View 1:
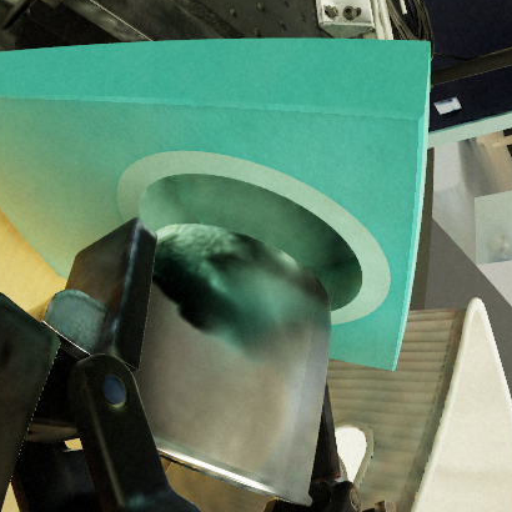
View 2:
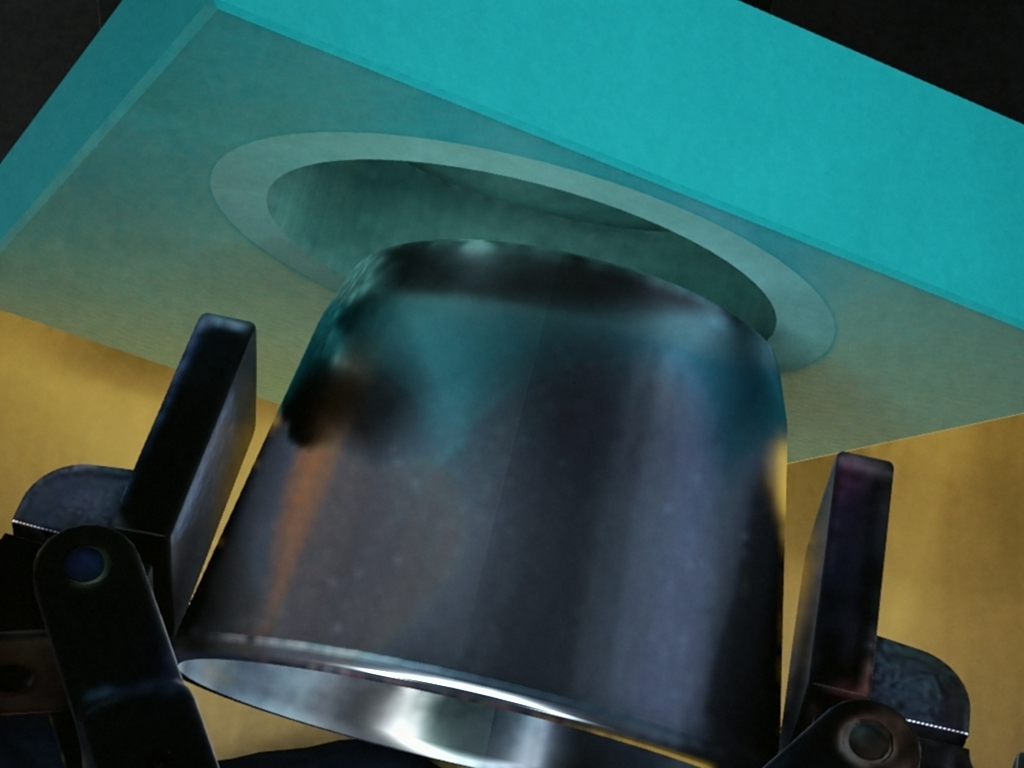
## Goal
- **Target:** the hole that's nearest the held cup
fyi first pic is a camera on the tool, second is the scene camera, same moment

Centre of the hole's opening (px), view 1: [245, 256]
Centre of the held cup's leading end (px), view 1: [237, 278]
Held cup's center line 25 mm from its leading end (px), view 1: [205, 353]
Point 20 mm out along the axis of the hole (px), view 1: [217, 317]
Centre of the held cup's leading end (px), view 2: [565, 317]
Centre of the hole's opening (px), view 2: [519, 268]
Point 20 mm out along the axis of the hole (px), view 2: [480, 415]
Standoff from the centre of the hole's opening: 2.9 mm
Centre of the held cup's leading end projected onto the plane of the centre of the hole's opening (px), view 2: [571, 296]
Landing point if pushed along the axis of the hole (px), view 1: [240, 270]
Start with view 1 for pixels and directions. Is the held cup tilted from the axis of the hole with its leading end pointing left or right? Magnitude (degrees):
1.5° left
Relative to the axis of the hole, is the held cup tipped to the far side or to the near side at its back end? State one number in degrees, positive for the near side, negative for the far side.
-0.3
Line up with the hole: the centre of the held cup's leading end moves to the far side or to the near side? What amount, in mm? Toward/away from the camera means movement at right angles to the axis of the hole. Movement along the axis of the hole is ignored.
9.7 mm to the near side
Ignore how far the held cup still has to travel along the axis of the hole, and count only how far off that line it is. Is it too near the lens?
No
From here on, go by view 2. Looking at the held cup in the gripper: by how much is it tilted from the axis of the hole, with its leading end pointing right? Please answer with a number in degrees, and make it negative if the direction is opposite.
-1.3
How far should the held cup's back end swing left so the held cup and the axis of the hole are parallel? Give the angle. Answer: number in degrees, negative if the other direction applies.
+1.3
